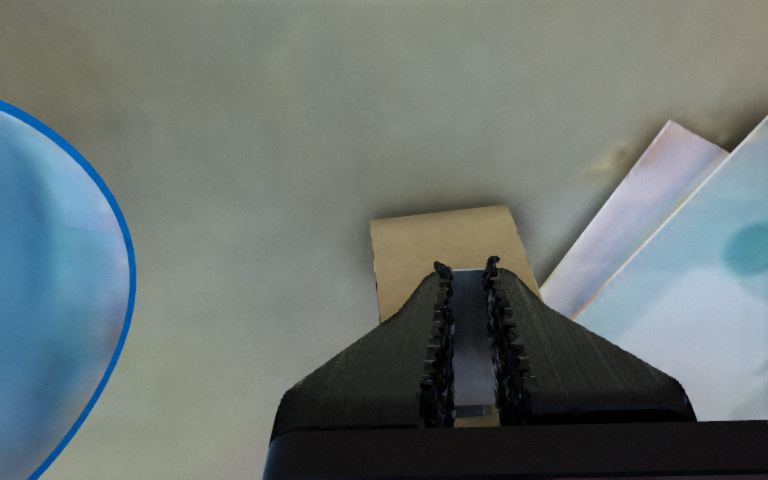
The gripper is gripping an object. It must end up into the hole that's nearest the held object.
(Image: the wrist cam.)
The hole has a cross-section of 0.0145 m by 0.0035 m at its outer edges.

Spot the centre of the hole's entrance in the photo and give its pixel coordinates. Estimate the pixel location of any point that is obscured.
(452, 412)

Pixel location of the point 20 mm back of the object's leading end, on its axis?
(471, 318)

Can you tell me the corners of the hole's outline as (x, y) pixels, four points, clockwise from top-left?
(420, 410), (482, 403), (485, 414), (421, 421)

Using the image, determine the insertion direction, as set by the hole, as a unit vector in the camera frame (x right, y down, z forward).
[0.09, 0.83, 0.54]

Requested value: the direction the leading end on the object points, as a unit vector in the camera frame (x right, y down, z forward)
[0.07, 0.99, 0.16]

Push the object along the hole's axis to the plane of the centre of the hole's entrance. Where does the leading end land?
(476, 411)

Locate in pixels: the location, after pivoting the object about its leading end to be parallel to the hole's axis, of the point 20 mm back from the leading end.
(472, 336)

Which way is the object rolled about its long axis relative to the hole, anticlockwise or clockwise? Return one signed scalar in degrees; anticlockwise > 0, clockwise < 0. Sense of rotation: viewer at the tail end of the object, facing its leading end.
-4.0

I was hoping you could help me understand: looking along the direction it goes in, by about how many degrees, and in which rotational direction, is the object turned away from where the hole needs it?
4.0° clockwise

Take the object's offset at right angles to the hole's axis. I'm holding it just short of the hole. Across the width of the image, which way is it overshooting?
To the right.

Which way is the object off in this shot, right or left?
It's off to the right.

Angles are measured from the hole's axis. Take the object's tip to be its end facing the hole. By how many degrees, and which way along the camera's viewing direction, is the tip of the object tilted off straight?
24.0° toward the camera

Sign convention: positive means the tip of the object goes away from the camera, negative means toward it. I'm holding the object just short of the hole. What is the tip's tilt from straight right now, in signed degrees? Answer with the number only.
-24.0

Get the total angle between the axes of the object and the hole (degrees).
24.0
